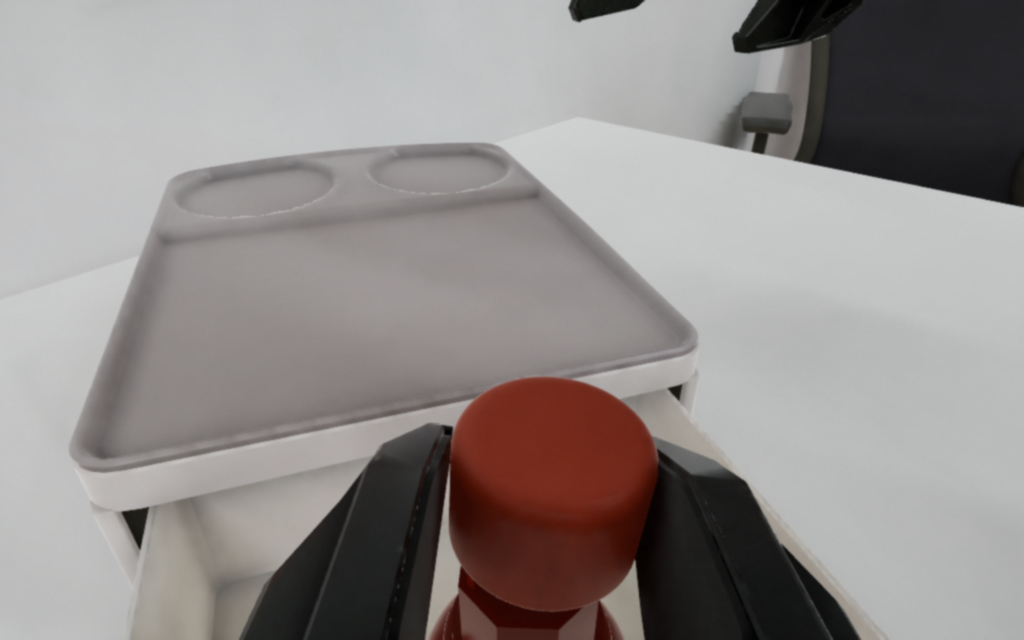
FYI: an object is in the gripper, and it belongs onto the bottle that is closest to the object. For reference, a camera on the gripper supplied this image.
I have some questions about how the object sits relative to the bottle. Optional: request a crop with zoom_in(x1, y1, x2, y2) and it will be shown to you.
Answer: zoom_in(400, 350, 690, 640)
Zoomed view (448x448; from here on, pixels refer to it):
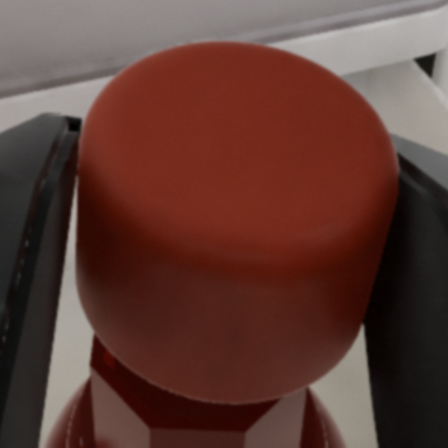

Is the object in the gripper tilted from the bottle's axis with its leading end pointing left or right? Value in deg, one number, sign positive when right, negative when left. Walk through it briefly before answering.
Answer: Leading end at (220, 271)
20 mm back along its center line: (241, 130)
If it were straight, that would be at (226, 128)
The difference has a component of 15.7 px right
At about 10.66 px/mm, that's 15.7 / 10.66 = 1.5 mm
Its rear end leans asin(1.5 / 20) = 4° that way, so its leading end points left
Final answer: -4

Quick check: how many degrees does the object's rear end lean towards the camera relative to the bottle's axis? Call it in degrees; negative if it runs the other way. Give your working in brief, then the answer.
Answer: Leading end at (220, 271)
20 mm back along its center line: (241, 130)
If it were straight, that would be at (226, 128)
The difference has a component of 0.9 px closer to the camera
At about 7.28 px/mm, that's 0.9 / 7.28 = 0.1 mm
Its rear end leans asin(0.1 / 20) = 0° that way
Final answer: 0

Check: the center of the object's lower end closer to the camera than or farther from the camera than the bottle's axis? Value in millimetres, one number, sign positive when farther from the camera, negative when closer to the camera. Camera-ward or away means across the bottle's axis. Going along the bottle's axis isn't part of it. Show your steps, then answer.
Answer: Leading end at (220, 271), bottle at (200, 328)
Gap along the axis ≈ 9.8 mm
Pushed straight on, it lands at (218, 330)
Its miss has a component of 1.4 px closer to the camera
Scale that way ≈ 7.78 px/mm
Offset = 1.4 / 7.78 = 0.2 mm
Final answer: -0.2
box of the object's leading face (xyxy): [75, 166, 364, 406]
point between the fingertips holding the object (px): (225, 141)
